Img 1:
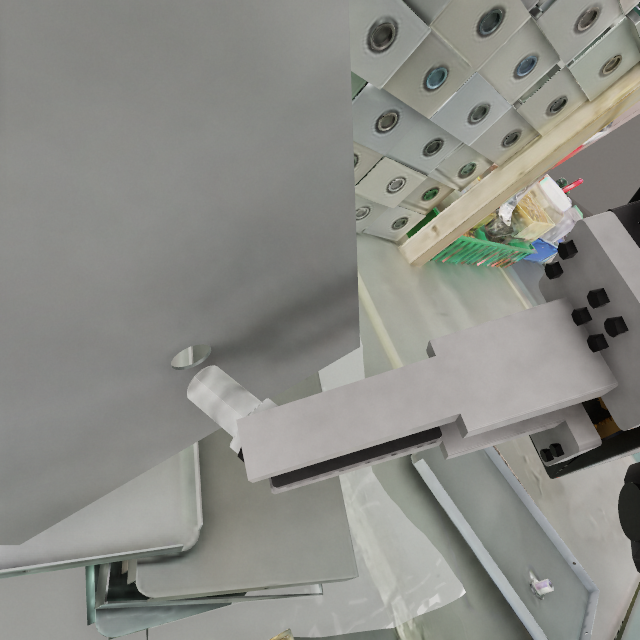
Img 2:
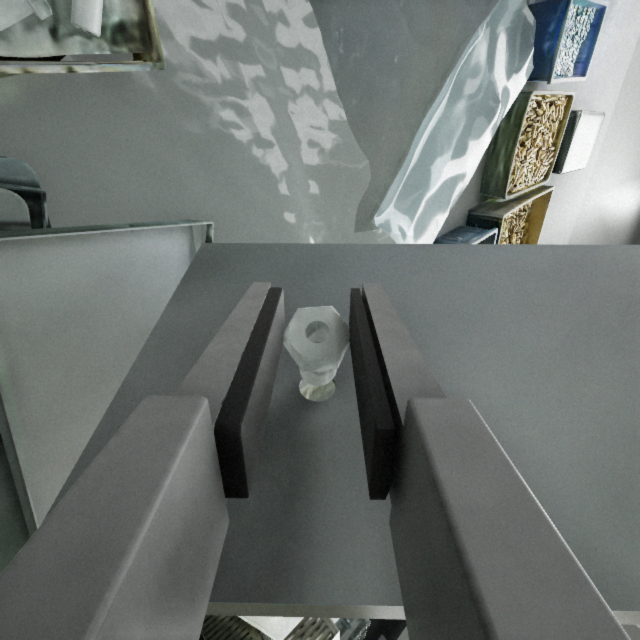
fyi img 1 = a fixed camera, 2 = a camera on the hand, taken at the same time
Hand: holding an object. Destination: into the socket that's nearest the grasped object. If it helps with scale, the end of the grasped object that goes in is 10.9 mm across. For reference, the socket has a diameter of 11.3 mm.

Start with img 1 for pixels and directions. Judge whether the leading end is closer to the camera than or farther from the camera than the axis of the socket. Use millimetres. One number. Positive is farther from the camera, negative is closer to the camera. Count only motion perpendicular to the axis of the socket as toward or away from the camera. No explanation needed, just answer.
0

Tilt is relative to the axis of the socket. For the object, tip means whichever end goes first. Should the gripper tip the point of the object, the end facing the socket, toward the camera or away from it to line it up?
Toward the camera

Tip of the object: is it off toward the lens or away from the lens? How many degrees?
Away from the lens, 4°

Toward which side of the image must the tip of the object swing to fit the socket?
Right

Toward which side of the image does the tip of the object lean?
Left
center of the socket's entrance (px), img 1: [191, 357]
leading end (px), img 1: [201, 381]
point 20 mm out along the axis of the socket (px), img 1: [221, 419]
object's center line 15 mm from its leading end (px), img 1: [242, 415]
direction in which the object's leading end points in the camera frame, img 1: [-0.78, -0.53, 0.34]
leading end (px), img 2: [318, 368]
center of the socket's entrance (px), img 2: [317, 386]
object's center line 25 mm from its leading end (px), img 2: [317, 331]
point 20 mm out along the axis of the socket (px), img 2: [316, 340]
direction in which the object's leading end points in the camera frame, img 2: [0.00, 0.47, 0.88]
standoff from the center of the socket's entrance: 8 mm
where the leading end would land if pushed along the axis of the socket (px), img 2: [318, 385]
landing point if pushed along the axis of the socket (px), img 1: [189, 357]
